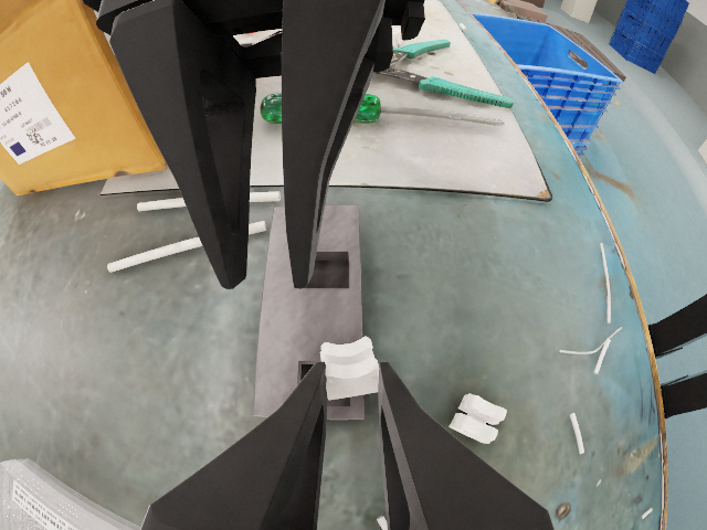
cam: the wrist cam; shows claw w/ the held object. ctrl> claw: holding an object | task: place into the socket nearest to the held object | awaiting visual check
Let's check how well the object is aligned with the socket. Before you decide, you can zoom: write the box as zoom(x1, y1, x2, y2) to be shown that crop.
zoom(290, 320, 450, 480)
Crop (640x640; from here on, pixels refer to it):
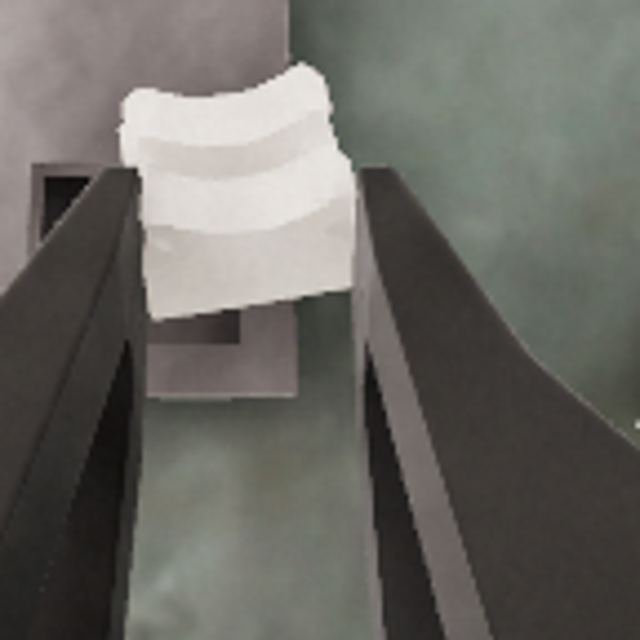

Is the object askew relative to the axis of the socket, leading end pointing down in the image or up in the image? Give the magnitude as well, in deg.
down, 27°

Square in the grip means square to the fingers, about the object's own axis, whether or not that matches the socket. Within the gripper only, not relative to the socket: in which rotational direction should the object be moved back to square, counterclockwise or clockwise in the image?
Clockwise

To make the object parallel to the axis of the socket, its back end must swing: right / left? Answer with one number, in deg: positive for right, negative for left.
1

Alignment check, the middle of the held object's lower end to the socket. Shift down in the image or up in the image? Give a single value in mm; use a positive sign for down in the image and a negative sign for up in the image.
1.2

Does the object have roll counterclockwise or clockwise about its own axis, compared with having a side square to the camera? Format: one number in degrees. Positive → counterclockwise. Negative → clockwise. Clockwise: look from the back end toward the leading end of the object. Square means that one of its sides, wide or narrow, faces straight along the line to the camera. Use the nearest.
8

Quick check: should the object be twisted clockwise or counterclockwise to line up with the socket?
clockwise
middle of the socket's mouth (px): x=132, y=252
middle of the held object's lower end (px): x=239, y=232
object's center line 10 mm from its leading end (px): x=237, y=168
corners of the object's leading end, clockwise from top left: x=126, y=177, x=320, y=148, x=362, y=287, x=150, y=323
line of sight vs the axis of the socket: 9°
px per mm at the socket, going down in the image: 9.8

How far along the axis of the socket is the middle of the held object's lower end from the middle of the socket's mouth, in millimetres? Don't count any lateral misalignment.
Can't tell exactly from nearly end-on: roughly 0 to 14 mm. A side view would settle it.
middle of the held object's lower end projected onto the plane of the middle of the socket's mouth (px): x=240, y=242
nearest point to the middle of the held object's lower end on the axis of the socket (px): x=125, y=242
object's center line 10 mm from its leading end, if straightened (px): x=238, y=216
